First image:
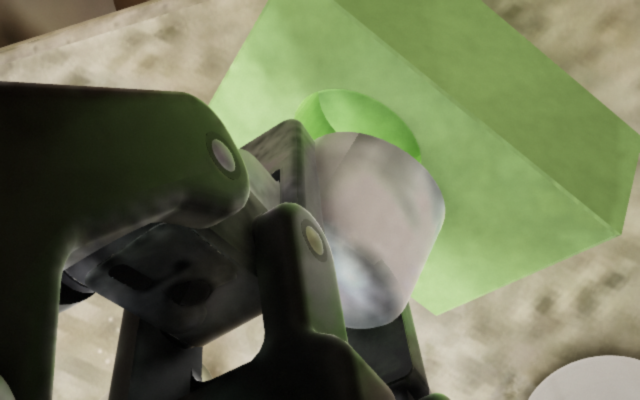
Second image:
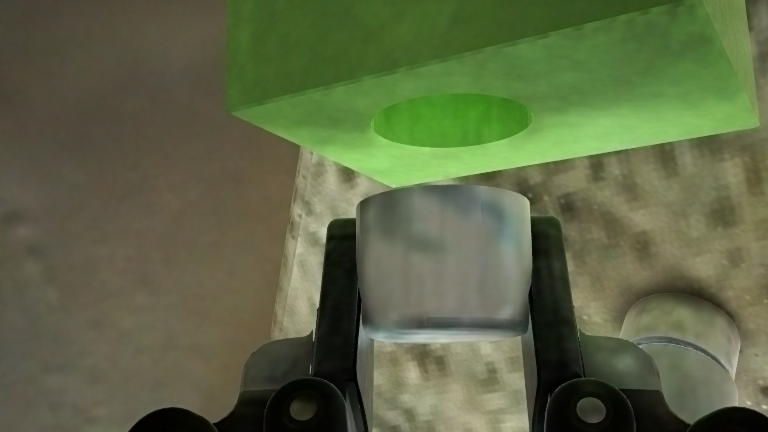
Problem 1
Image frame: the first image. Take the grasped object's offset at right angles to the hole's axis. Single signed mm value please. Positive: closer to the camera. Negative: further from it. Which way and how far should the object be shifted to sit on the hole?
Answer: -14.7

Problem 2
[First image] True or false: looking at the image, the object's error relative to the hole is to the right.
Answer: True

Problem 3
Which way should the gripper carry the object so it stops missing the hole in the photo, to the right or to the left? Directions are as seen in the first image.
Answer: It should carry it to the left.
